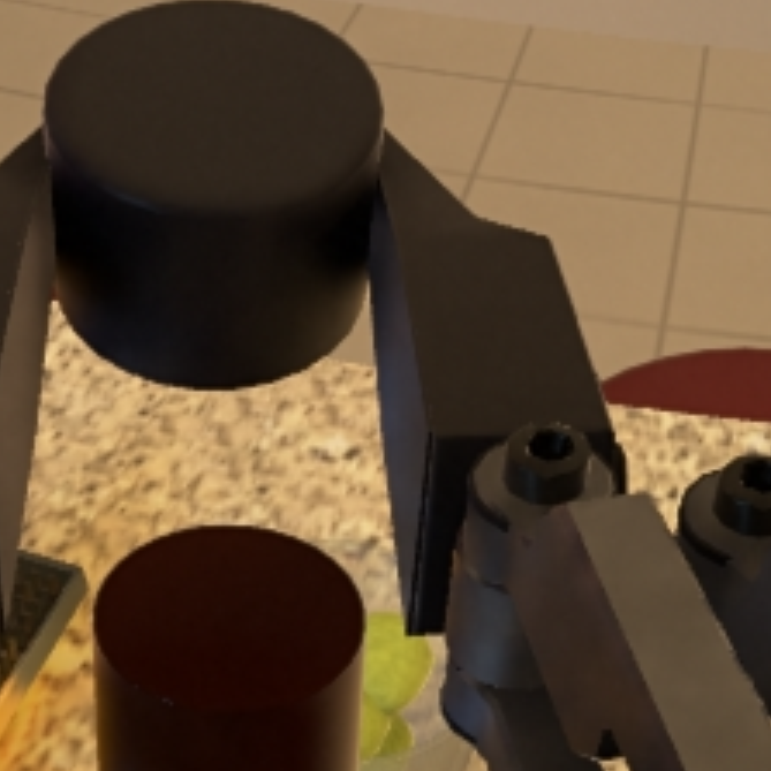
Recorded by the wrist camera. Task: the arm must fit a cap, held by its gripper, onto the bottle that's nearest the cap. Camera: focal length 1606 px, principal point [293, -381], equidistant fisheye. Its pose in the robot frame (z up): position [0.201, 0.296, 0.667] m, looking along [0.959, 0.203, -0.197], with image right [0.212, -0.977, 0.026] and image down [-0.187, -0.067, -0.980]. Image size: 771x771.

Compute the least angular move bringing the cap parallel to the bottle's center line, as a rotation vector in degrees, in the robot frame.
[-3, 11, 0]
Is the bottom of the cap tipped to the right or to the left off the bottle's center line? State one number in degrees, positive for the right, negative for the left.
-0.5
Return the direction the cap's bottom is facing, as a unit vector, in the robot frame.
[0.19, 0.06, -0.98]
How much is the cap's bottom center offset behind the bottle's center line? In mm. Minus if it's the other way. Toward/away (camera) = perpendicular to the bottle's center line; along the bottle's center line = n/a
14.8
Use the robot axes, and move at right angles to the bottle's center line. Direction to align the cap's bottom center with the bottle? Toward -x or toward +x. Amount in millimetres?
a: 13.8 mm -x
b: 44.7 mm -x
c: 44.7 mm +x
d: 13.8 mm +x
a
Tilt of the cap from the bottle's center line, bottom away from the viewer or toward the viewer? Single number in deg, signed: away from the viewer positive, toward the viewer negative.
11.3
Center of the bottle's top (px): [229, 609]
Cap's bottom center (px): [210, 274]
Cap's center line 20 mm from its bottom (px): [213, 124]
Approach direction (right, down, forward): [-0.03, 0.98, 0.20]
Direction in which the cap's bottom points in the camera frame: [-0.04, 0.92, 0.38]
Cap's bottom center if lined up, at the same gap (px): [231, 363]
